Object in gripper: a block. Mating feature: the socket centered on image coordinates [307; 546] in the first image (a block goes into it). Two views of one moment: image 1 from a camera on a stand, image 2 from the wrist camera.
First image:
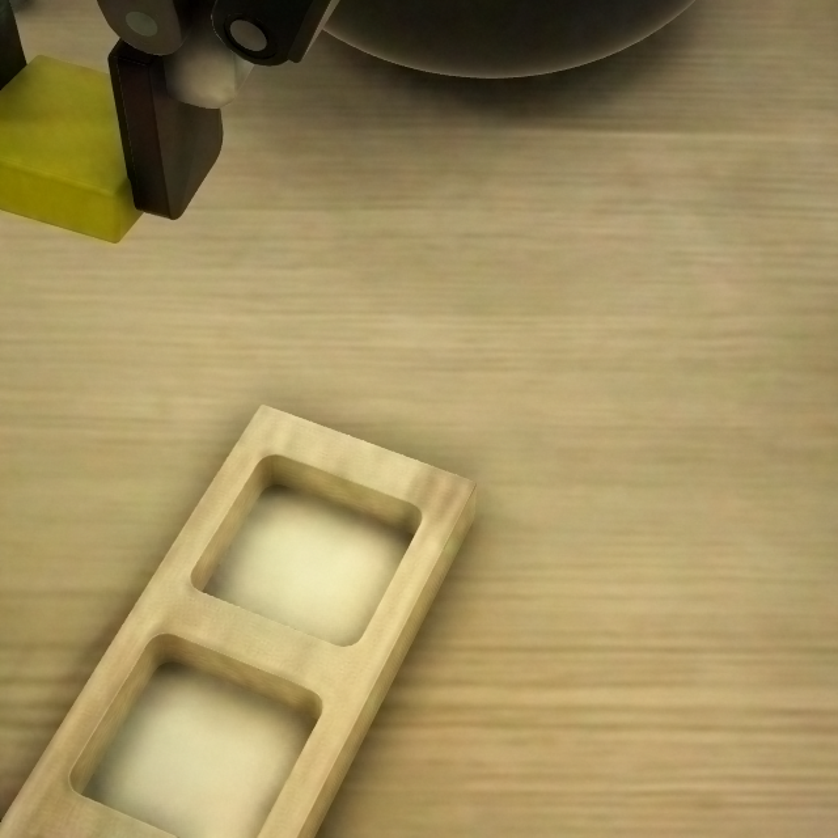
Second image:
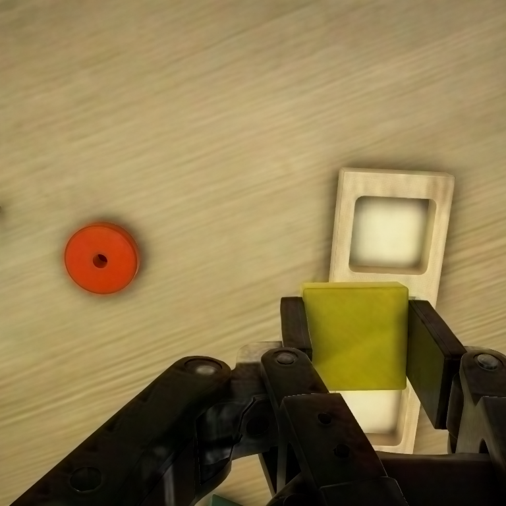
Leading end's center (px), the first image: (77, 172)
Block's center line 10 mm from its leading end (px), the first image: (75, 123)
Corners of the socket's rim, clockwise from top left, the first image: (265, 449), (428, 509), (353, 652), (183, 584)
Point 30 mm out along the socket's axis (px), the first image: (303, 465)
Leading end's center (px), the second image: (349, 330)
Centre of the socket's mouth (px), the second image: (391, 236)
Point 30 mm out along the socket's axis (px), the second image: (408, 254)
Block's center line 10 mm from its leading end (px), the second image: (355, 339)
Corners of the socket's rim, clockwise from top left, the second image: (355, 195), (437, 199), (426, 275), (347, 272)
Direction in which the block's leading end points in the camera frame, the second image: [-0.01, -0.12, 0.99]
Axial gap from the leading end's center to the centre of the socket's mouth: 101.0 mm
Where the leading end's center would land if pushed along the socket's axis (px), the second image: (314, 243)
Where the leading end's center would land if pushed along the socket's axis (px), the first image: (141, 504)
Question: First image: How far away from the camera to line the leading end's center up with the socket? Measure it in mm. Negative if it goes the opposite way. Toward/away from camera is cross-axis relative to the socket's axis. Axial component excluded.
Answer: -16.6
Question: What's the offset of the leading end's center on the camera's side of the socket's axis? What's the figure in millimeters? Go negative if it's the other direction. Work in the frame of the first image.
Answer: -16.6
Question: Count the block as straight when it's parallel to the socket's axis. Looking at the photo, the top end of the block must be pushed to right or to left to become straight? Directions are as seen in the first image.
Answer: left
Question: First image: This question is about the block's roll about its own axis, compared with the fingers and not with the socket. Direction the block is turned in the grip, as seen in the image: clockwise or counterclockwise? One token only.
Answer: counterclockwise
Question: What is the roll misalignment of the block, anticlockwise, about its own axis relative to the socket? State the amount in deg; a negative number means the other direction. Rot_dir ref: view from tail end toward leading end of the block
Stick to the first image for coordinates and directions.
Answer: 3
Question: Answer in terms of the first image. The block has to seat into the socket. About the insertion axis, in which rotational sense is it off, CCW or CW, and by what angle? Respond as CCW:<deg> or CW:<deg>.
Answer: CCW:3
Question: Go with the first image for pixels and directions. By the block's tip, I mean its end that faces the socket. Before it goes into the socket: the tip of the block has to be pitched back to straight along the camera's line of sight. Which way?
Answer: Away from the lens
